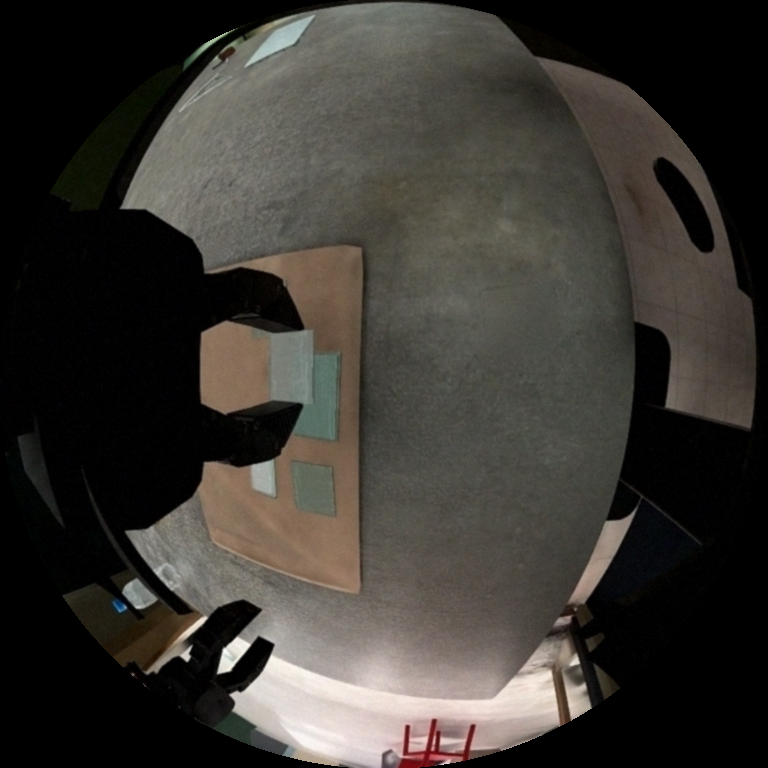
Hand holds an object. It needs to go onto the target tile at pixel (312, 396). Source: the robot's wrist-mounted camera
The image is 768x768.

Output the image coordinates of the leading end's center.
(291,366)
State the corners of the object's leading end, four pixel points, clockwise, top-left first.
(271,333), (315,330), (315,404), (271,399)
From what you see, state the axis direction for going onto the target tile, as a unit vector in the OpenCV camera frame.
[0.24, -0.06, 0.97]
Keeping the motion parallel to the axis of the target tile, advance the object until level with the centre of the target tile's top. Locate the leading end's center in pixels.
(307,366)
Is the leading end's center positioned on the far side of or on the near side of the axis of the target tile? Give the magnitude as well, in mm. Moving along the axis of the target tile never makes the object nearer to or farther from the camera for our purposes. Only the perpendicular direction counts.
2 mm to the far side
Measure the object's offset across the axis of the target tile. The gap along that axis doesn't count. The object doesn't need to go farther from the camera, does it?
No, it doesn't.
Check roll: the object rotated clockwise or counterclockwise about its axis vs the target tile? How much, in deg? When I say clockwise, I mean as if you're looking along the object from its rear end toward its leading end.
2° counterclockwise
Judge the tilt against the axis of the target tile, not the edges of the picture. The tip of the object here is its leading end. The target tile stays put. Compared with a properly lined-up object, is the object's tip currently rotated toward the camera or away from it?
The tip is rotated 4° toward the camera.
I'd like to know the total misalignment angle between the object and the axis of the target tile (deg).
4
